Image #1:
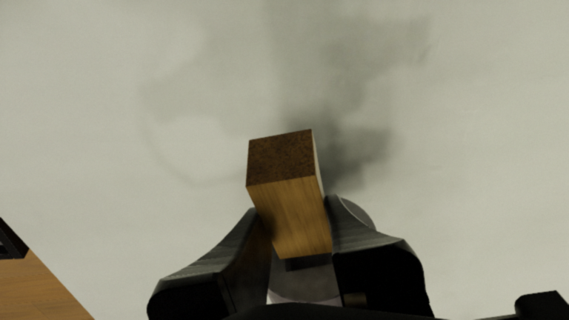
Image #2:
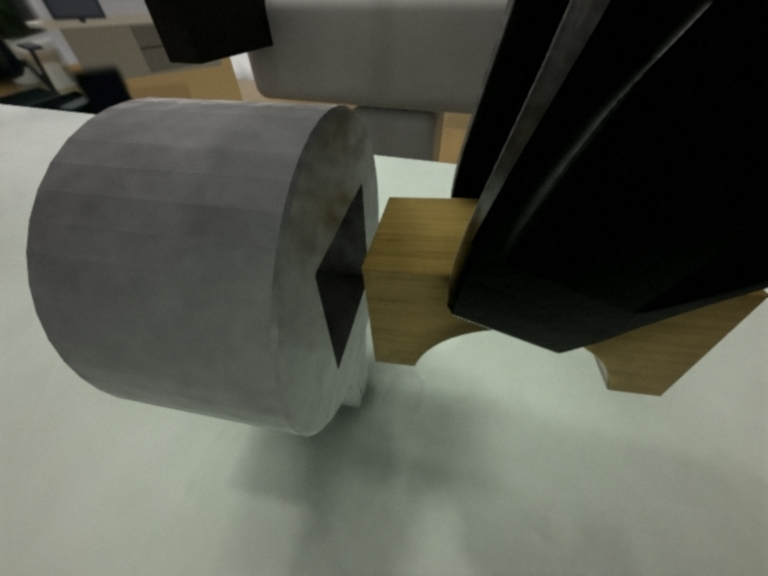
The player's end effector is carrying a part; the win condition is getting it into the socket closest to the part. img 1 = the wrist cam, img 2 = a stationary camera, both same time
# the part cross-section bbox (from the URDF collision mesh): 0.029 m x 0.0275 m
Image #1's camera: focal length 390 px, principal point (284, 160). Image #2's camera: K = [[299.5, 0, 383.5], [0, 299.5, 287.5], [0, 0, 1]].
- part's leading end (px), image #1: (306, 232)
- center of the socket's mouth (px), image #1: (313, 241)
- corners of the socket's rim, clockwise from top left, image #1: (282, 225), (338, 214), (348, 260), (285, 272)
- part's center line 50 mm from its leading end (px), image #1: (284, 169)
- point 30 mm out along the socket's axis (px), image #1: (302, 205)
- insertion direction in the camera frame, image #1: [0.23, 0.72, 0.65]
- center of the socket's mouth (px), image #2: (350, 276)
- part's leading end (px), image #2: (382, 277)
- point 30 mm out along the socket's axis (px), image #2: (483, 292)
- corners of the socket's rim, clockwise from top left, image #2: (362, 181), (368, 276), (338, 370), (314, 274)
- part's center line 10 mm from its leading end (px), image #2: (424, 280)
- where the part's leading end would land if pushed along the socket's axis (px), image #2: (353, 274)
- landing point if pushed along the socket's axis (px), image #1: (308, 240)
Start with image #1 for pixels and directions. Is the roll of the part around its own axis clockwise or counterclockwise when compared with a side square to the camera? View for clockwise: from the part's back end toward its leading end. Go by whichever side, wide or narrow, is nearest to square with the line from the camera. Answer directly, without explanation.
clockwise
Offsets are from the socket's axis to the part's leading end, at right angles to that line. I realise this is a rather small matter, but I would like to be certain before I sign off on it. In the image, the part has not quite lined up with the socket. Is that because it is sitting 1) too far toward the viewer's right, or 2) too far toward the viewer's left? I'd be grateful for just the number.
2
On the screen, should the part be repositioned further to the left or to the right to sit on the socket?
It should be repositioned further to the right.
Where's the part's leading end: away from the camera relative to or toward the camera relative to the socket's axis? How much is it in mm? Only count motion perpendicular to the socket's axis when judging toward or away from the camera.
away, 2 mm
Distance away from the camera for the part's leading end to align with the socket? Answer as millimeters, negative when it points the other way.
-2
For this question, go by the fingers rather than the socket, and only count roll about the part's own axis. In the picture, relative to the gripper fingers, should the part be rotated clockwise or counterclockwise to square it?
It should be rotated counterclockwise.
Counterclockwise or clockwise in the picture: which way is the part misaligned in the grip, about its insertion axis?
clockwise
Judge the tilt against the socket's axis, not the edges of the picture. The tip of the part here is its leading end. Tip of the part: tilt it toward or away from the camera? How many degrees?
Toward, 4°
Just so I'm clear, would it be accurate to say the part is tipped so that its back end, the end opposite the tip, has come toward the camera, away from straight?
Yes
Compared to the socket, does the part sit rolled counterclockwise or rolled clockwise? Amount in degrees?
clockwise, 4°
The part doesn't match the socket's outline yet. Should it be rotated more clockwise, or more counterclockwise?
It should be rotated more counterclockwise.
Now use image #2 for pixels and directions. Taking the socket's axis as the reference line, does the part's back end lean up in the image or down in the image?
up
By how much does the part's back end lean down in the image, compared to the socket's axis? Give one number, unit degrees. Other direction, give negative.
-3
